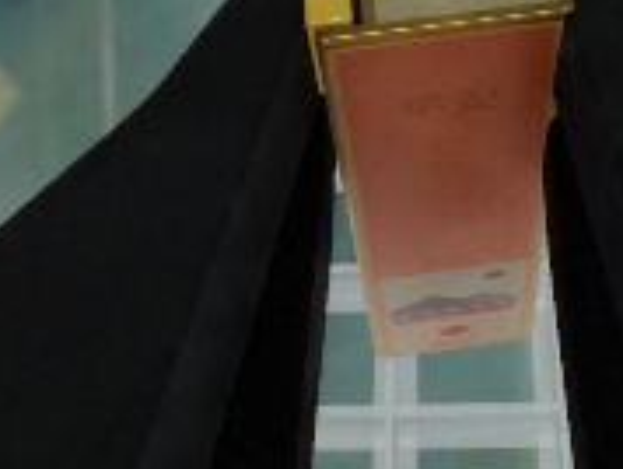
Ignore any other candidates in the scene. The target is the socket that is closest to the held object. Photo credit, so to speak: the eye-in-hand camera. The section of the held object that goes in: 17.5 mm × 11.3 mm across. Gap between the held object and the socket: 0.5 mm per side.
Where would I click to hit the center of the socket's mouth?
(473, 334)

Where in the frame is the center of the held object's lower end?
(448, 292)

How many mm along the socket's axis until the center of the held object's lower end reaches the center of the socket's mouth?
Unclear from nearly end-on: roughly 0 to 11 mm. A side view would help.

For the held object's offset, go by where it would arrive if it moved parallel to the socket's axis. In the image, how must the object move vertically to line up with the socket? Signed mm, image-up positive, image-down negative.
-3 mm

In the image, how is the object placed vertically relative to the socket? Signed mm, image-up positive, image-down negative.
+3 mm

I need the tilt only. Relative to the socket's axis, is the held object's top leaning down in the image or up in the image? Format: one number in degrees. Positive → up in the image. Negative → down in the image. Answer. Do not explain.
1

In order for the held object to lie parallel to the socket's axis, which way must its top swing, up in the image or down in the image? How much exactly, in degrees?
1° down

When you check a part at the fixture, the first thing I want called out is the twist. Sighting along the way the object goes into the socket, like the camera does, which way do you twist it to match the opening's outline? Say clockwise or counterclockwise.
clockwise

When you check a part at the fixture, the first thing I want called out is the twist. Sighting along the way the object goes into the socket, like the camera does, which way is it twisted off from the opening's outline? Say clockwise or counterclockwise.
counterclockwise

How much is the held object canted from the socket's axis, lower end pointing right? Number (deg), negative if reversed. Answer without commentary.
-1

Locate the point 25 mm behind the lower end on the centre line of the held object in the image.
(445, 218)

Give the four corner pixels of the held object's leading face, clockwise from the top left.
(366, 247), (516, 226), (534, 339), (375, 362)

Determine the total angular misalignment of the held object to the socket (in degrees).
1
